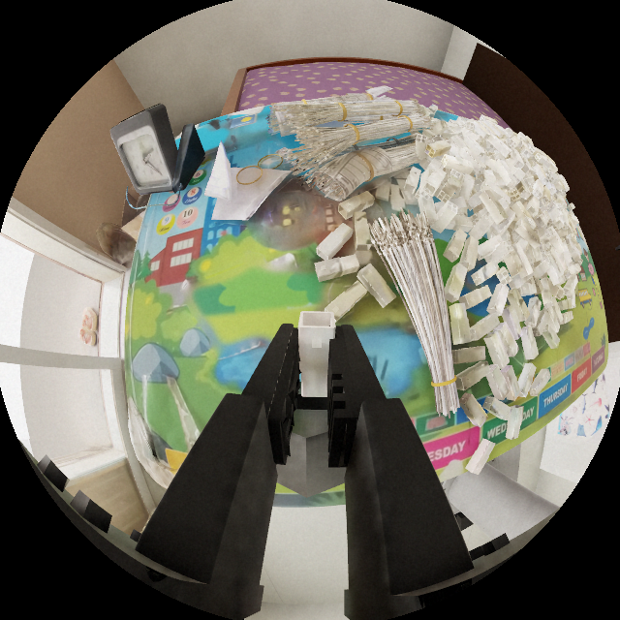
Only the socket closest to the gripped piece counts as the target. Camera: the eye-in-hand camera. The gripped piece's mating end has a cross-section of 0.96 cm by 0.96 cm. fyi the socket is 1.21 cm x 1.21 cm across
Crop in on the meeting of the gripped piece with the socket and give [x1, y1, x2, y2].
[280, 290, 420, 430]
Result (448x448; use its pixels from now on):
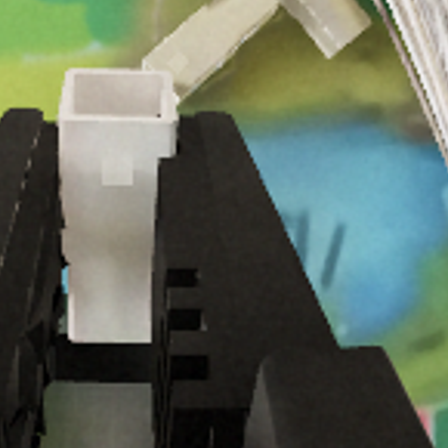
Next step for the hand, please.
Swing the gripped piece's rear end 22 degrees farther from the camera, pivoting on its leading end. Shift the gripped piece 1.5 mm left. Then slide it straight in.
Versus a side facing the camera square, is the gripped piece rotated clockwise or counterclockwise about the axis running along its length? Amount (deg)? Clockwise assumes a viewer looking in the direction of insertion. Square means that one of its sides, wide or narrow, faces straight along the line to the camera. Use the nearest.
0 degrees
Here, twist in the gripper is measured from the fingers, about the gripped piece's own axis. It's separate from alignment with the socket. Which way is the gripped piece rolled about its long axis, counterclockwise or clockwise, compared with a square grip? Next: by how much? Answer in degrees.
1 degree counterclockwise
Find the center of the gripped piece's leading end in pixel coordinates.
[113, 312]
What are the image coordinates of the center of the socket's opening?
[98, 356]
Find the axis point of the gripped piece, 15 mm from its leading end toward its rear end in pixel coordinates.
[116, 198]
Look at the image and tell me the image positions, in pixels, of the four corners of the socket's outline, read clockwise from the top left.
[49, 332], [153, 334], [155, 383], [35, 380]
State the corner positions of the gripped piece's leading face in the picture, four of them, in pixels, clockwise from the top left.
[74, 283], [153, 285], [156, 343], [68, 341]
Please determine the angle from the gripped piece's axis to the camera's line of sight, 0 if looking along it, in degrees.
45
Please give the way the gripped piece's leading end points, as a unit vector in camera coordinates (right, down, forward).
[0.00, 0.91, 0.42]
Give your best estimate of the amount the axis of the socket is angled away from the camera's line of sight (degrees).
63
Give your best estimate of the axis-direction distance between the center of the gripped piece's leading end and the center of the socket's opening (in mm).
5.4
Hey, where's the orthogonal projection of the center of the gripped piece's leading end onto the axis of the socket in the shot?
[98, 311]
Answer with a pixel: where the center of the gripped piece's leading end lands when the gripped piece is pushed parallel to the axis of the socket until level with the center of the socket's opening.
[112, 357]
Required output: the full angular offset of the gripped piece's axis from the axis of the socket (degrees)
22
